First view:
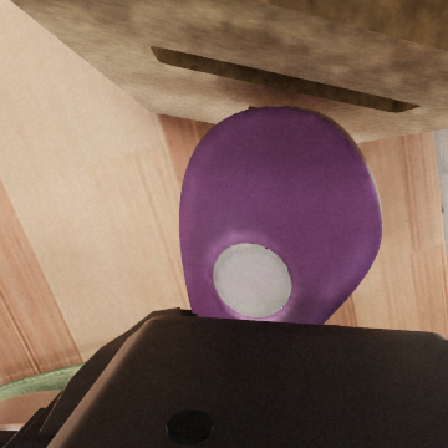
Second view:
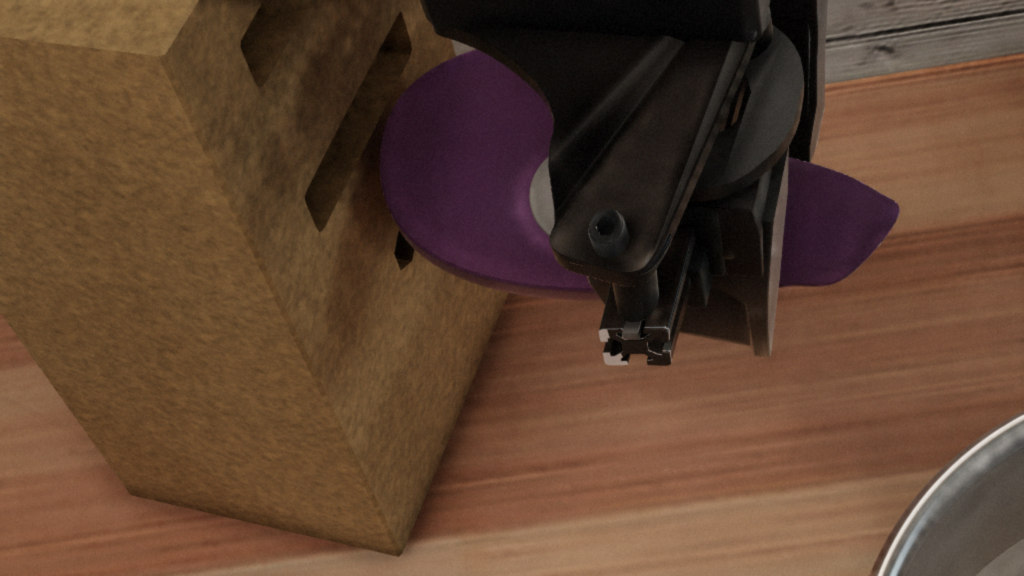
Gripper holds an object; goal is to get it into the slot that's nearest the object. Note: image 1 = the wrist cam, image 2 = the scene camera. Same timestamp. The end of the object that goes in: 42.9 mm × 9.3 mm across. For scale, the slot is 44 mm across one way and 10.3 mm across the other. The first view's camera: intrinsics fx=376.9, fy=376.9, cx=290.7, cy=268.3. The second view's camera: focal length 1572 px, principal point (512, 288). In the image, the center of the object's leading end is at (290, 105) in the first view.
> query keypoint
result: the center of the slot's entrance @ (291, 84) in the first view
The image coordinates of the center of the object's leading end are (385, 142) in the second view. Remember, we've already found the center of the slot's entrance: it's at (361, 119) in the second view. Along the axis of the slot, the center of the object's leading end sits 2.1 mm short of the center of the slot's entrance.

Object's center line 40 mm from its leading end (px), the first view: (272, 292)
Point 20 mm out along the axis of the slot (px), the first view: (273, 203)
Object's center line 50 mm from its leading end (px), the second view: (669, 194)
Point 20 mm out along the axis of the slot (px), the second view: (470, 133)
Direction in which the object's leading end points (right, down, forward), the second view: [-0.97, -0.19, 0.14]
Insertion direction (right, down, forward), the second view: [-0.93, -0.15, 0.33]
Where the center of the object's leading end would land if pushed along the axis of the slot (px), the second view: (374, 140)
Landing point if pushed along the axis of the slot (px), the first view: (292, 93)
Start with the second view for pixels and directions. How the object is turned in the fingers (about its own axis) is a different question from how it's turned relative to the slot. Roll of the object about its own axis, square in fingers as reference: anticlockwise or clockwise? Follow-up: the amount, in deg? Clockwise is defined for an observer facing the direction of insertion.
Anticlockwise, 16.9 degrees
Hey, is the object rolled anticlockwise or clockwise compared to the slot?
Anticlockwise
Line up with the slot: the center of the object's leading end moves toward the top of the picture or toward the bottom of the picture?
Up
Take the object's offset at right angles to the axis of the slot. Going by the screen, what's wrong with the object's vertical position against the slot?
It's low
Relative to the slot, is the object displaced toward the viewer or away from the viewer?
Away from the viewer
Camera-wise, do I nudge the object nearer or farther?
nearer
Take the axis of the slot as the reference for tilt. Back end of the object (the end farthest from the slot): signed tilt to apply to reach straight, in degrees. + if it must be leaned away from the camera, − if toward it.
-10.6°
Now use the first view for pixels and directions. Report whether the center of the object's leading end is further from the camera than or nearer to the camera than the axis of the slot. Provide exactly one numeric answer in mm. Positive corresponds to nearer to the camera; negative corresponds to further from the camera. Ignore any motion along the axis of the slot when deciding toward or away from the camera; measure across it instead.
-7.2
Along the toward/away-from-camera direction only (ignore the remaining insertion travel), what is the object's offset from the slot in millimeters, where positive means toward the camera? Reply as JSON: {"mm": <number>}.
{"mm": -7.2}
